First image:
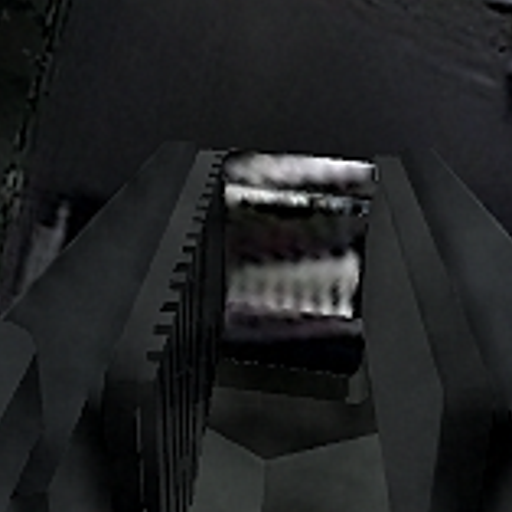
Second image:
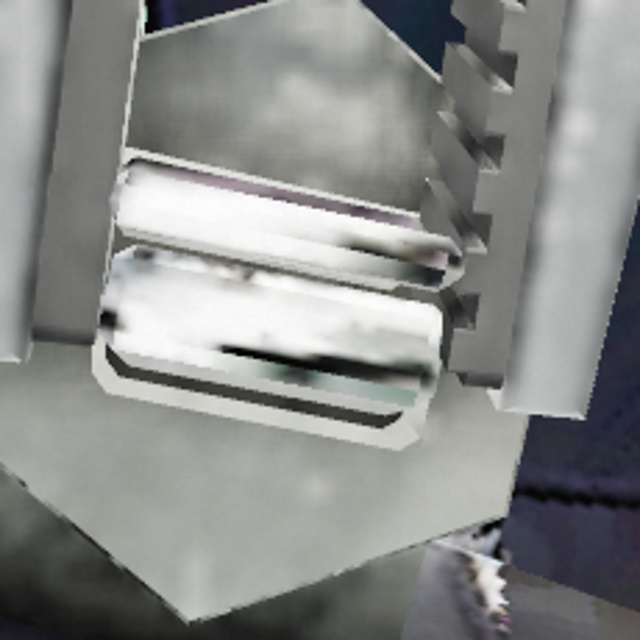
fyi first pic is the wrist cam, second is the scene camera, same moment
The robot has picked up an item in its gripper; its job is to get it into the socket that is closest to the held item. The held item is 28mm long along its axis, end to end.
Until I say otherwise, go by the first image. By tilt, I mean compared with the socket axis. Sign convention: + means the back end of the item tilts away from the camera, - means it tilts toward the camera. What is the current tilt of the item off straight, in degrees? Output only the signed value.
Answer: -6
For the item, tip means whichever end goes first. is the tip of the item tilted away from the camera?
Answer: yes
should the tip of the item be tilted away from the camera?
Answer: no
